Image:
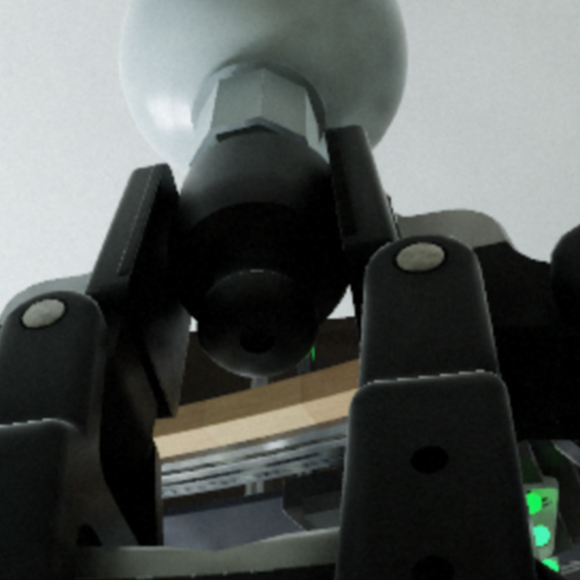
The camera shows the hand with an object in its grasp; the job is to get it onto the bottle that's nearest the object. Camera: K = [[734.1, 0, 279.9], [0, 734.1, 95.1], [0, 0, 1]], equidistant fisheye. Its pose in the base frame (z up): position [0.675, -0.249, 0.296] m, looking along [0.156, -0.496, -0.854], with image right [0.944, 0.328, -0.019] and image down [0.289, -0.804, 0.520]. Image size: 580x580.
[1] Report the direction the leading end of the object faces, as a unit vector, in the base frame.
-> [0.05, -0.21, -0.98]
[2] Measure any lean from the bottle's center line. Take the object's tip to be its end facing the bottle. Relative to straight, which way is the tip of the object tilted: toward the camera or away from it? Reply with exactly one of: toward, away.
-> away
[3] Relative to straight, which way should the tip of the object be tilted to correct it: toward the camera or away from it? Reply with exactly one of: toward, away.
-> toward
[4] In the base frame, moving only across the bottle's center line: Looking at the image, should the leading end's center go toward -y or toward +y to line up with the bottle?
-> +y
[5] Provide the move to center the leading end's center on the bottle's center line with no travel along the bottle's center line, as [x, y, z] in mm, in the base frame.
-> [-2.3, 2.2, 0.0]
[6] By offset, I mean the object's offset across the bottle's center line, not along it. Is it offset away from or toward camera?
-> Away
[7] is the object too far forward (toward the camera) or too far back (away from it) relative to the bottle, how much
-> too far back, 3 mm
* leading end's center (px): [261, 205]
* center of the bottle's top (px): [254, 171]
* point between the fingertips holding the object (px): [258, 201]
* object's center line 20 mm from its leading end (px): [259, 269]
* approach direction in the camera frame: [0.02, -0.52, 0.85]
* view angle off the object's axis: 28°
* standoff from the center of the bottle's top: 6 mm
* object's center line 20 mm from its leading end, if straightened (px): [256, 291]
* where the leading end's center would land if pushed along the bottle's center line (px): [263, 184]
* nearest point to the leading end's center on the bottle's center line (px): [252, 192]
